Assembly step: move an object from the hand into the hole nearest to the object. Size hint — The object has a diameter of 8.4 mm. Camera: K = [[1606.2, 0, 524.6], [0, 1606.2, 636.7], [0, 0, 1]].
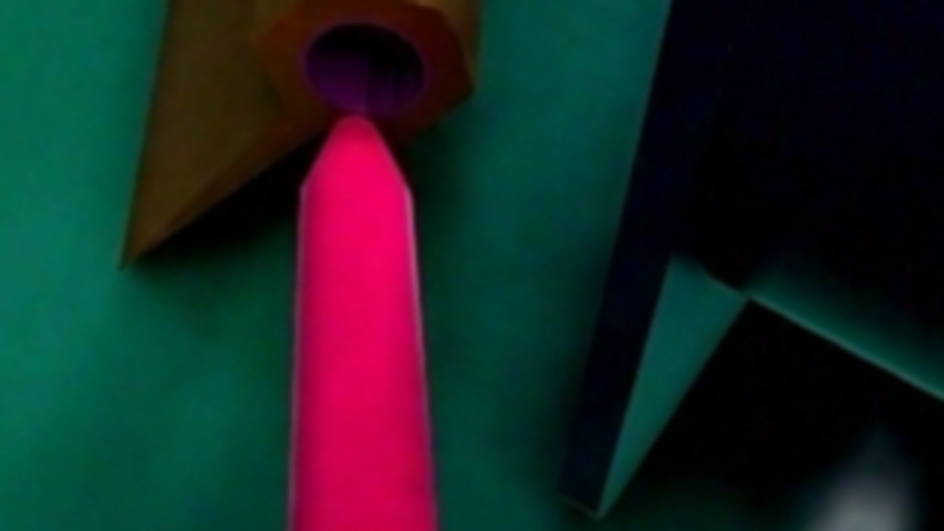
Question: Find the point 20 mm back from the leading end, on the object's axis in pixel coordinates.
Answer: [356, 259]
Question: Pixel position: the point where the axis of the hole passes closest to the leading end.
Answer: [363, 86]
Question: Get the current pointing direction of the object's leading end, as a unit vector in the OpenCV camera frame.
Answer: [-0.09, -0.66, 0.75]
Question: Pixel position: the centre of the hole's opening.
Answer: [365, 70]
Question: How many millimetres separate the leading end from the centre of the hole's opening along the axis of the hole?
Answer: 1.7 mm
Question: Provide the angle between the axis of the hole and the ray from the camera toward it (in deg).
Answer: 45
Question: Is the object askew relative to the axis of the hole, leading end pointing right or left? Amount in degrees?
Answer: 3° left
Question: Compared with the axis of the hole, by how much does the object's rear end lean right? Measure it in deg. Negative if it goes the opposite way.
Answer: +3
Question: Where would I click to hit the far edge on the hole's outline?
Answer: [360, 113]
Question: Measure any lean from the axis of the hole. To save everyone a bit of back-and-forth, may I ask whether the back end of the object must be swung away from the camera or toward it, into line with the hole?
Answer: Away
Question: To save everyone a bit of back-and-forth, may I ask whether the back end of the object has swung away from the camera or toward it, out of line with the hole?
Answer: Toward
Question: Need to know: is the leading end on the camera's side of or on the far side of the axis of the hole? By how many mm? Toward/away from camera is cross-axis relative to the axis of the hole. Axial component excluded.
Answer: 5.8 mm to the far side
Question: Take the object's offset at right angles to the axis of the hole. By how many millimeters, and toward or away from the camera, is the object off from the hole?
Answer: 5.8 mm away from the camera.
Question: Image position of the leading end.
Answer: [354, 139]
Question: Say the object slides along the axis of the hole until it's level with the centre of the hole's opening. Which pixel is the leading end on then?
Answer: [356, 122]
